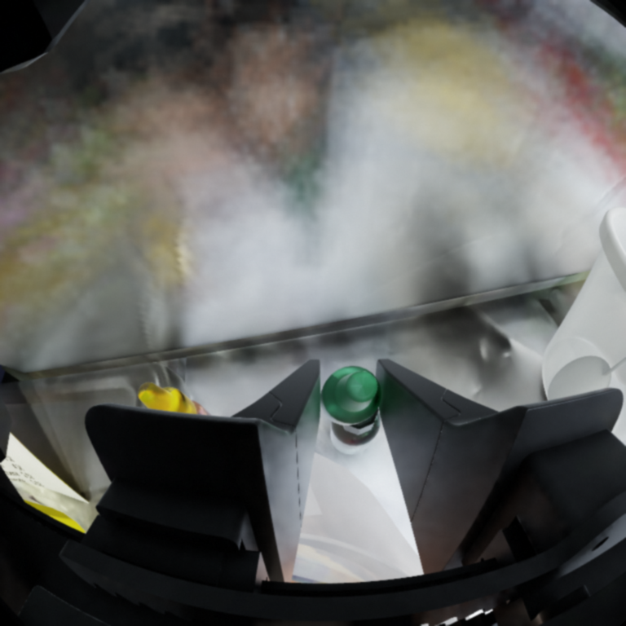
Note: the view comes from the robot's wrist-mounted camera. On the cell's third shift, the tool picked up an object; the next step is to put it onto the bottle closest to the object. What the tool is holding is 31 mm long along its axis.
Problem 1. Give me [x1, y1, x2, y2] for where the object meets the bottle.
[290, 310, 450, 470]
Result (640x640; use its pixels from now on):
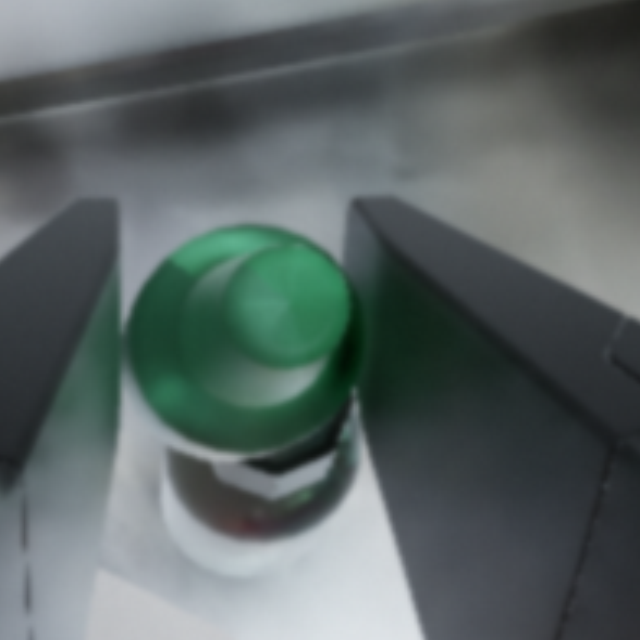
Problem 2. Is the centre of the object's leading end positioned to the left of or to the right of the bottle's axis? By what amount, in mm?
4.7 mm left
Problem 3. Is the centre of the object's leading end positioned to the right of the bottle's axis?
no
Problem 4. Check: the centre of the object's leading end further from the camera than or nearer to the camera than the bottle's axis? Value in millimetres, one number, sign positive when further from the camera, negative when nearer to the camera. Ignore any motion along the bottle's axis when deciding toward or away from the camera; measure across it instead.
0.7
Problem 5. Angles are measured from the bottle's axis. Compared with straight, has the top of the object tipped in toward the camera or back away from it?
It has tipped 11 degrees in toward the camera.
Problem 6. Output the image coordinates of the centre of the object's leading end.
(229, 354)
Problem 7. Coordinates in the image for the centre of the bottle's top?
(274, 399)
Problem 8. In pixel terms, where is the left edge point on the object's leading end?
(118, 345)
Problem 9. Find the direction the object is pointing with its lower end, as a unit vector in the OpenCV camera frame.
[0.02, 0.40, 0.92]
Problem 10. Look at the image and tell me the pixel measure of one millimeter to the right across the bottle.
9.9
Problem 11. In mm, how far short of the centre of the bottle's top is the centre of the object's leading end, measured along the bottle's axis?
11.4 mm
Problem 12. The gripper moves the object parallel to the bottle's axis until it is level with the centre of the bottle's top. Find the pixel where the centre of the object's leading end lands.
(228, 390)
